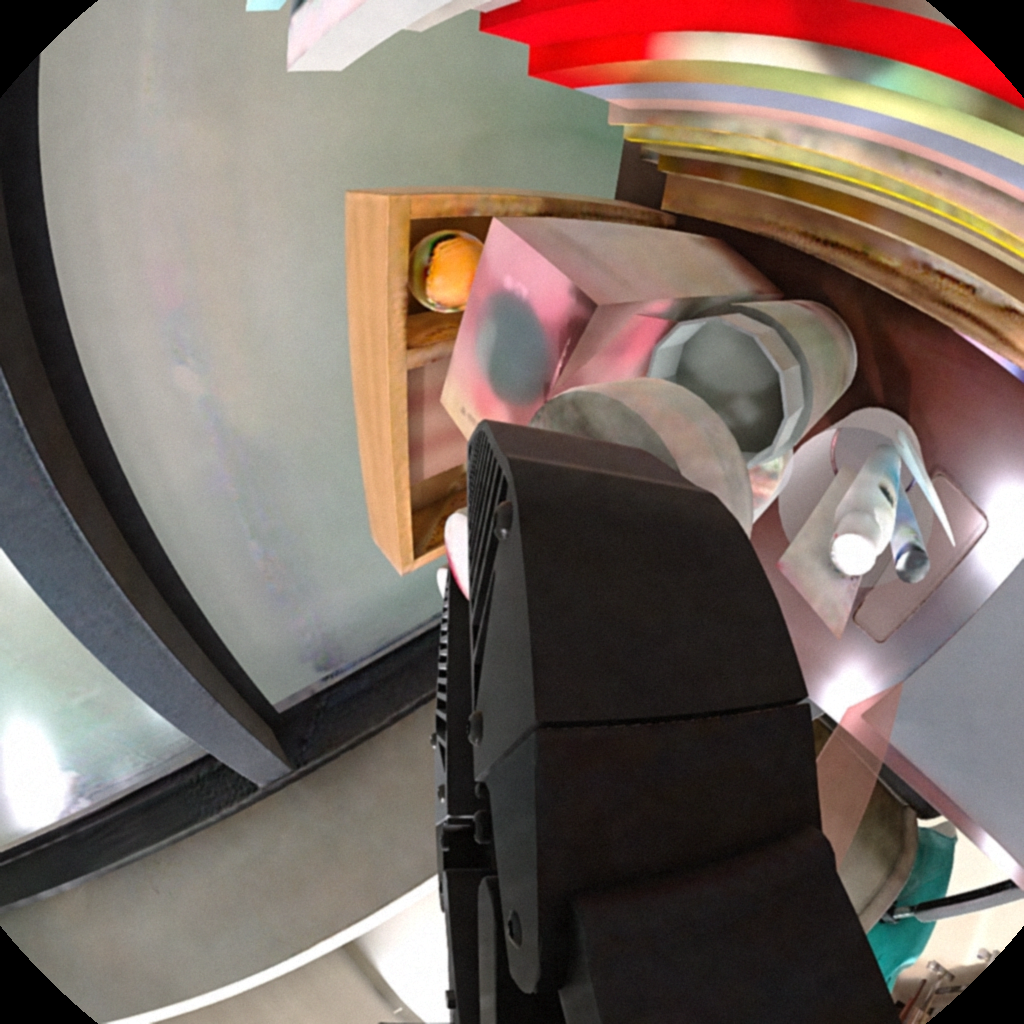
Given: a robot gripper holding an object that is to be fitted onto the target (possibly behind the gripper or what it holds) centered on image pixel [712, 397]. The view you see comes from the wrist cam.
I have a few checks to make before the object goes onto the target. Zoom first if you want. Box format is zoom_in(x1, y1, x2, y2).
zoom_in(350, 170, 860, 680)
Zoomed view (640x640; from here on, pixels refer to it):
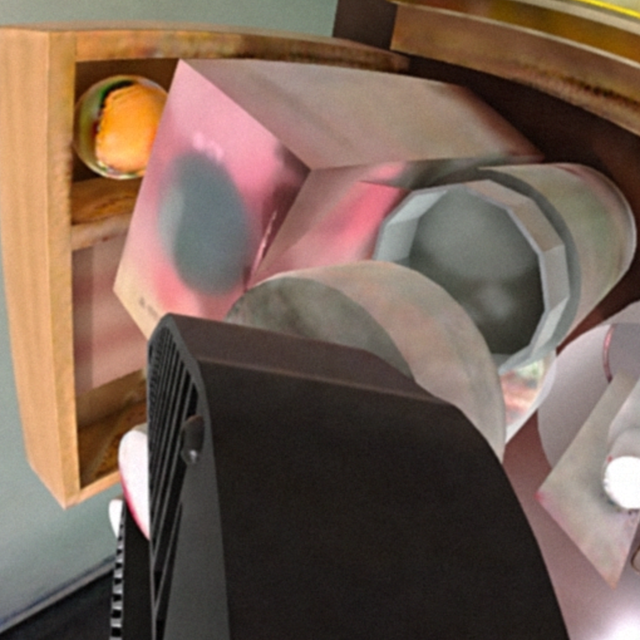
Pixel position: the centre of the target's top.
(454, 285)
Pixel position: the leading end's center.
(375, 407)
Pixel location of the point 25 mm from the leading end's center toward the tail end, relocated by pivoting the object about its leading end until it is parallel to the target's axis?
(298, 457)
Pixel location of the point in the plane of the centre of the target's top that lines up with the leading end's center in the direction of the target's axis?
(470, 343)
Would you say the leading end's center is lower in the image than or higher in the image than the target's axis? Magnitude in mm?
15.5 mm lower
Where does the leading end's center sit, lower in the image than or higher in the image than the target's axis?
lower
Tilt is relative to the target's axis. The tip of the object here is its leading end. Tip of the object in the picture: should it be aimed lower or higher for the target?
higher
